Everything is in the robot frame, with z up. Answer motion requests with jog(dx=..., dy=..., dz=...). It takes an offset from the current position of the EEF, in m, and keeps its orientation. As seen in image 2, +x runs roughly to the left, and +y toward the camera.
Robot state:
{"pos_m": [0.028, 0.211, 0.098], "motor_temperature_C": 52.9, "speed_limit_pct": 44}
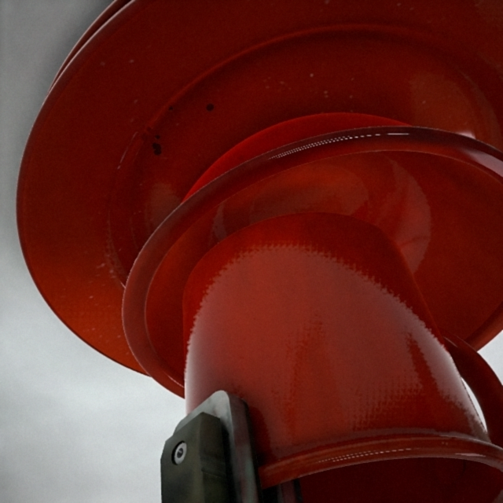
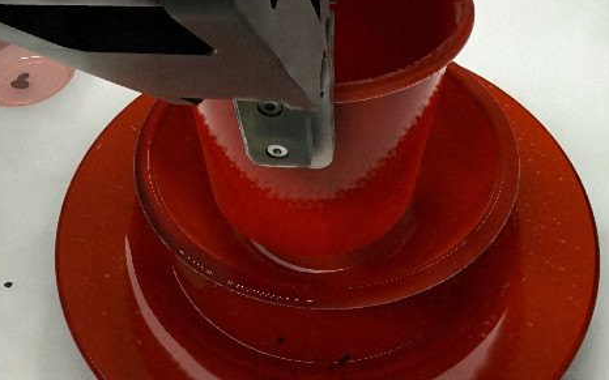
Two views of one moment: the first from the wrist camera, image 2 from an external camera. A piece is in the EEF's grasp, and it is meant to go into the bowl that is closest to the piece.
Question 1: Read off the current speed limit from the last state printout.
44%
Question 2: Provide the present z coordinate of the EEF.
0.098
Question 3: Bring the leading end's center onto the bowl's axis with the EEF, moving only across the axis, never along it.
jog(dx=-0.008, dy=-0.028, dz=0.000)
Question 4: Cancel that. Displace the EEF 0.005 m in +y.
jog(dx=0.000, dy=0.005, dz=0.000)
